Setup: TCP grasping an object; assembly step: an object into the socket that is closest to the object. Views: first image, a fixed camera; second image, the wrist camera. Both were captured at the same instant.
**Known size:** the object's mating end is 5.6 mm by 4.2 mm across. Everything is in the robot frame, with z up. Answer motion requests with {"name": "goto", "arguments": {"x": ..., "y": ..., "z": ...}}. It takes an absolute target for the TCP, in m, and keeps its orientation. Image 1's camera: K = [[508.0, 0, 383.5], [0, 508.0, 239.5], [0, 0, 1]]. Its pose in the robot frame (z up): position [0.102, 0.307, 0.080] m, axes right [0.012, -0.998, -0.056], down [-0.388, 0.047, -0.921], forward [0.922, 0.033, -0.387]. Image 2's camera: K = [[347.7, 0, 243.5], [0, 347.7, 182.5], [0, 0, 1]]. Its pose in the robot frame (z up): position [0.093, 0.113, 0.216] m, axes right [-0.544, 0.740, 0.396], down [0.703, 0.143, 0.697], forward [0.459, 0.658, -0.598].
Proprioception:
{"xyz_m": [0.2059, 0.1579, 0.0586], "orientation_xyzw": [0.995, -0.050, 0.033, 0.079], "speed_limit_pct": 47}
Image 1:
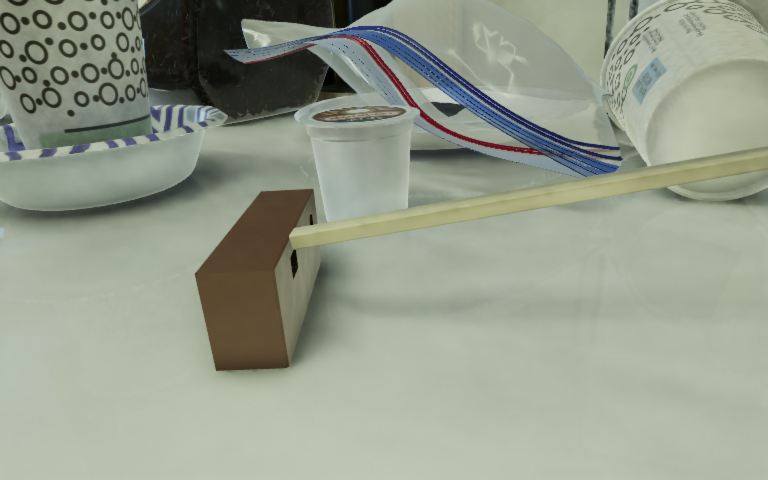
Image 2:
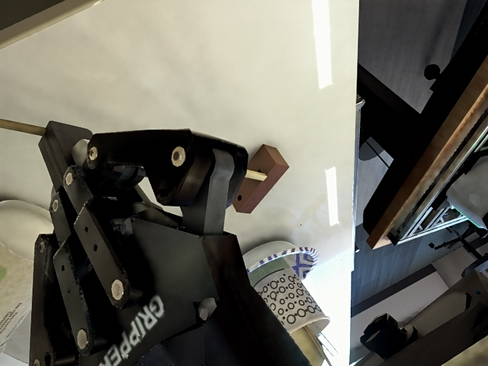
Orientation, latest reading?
[0.995, -0.050, 0.033, 0.079]
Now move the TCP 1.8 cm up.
{"name": "goto", "arguments": {"x": 0.2059, "y": 0.1579, "z": 0.0766}}
